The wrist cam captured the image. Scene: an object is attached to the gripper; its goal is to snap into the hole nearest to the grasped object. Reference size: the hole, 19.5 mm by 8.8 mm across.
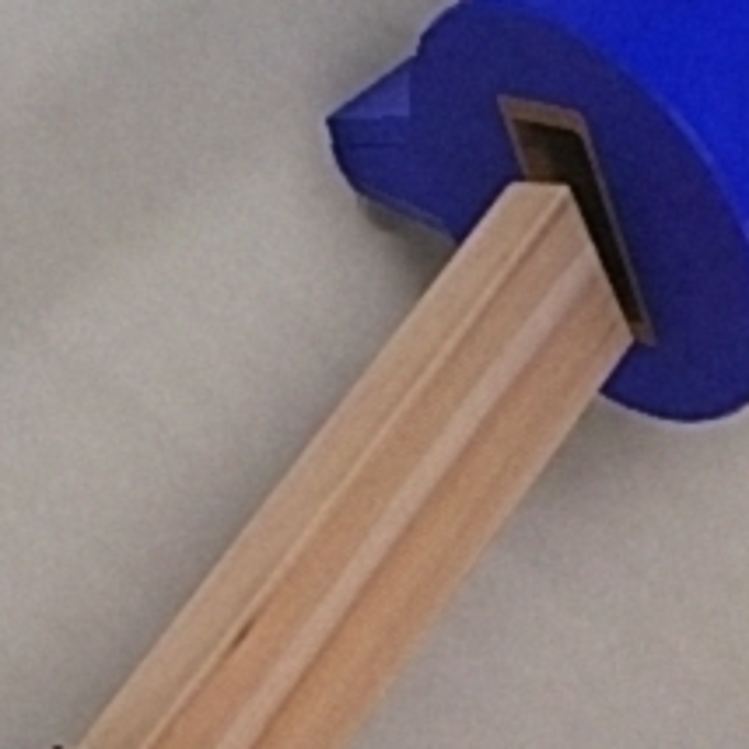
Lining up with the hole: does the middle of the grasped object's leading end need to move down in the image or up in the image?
Up

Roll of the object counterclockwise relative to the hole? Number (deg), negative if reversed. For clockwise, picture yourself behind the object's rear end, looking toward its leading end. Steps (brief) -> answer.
Across its leading end, its midline runs from (539, 182) to (607, 335)
Matched to the hole, that would run from (538, 182) to (608, 336)
So it's rolled about 1° clockwise
Final answer: -1

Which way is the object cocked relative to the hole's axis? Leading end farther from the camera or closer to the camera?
Farther

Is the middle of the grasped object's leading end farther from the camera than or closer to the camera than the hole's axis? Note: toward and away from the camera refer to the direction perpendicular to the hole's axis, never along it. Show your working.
Leading end at (574, 260), hole at (578, 222)
Gap along the axis ≈ 3.8 mm
Pushed straight in, it lands at (605, 236)
Its miss has a component of 13.2 px closer to the camera
Scale that way ≈ 6.05 px/mm
Offset = 13.2 / 6.05 = 2.2 mm
Final answer: Closer

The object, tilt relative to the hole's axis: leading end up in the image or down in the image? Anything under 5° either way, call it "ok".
Up

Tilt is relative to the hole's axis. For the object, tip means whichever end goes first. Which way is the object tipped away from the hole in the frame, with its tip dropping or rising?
rising
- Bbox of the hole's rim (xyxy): [510, 116, 644, 325]
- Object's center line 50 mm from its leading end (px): (251, 700)
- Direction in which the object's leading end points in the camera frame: [0.55, -0.72, 0.43]
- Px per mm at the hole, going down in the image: 11.7
